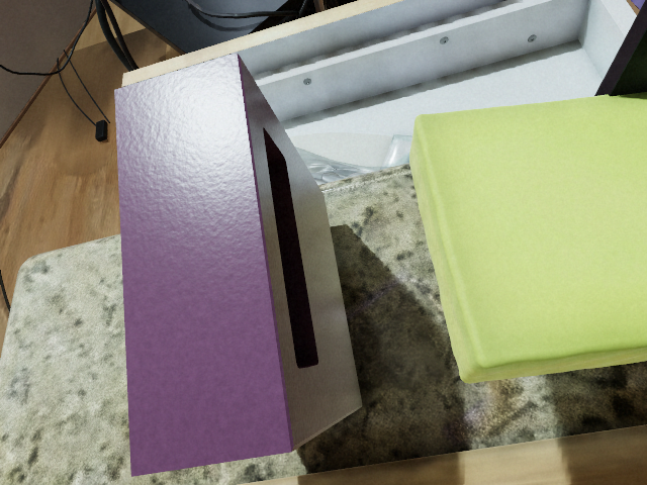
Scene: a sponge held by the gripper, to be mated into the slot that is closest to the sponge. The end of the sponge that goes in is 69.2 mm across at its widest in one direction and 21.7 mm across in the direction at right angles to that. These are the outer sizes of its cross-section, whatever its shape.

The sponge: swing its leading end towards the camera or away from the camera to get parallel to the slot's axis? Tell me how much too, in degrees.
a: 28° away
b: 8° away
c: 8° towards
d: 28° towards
b
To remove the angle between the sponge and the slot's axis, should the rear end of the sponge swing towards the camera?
yes
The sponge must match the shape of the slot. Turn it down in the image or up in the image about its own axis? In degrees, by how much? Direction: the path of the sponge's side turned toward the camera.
down, 13°
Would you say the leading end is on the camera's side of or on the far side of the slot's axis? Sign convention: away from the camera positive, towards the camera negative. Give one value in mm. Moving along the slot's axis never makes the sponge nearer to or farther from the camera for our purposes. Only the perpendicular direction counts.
-22
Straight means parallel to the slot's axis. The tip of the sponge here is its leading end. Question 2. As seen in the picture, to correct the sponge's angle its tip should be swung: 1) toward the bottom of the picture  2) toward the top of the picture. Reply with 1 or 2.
1
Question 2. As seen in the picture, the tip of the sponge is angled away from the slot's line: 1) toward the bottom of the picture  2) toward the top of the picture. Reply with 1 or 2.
2
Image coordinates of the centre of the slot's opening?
(290, 246)
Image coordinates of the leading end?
(432, 242)
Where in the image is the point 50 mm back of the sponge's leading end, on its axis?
(631, 218)
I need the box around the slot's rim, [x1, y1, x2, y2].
[260, 122, 319, 368]
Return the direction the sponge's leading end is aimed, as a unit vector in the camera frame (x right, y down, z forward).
[-0.99, 0.12, 0.02]
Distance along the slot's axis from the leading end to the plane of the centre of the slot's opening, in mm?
41 mm
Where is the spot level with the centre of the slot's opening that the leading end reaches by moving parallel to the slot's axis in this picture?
(277, 276)
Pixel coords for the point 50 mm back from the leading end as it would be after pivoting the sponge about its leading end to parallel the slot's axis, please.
(645, 195)
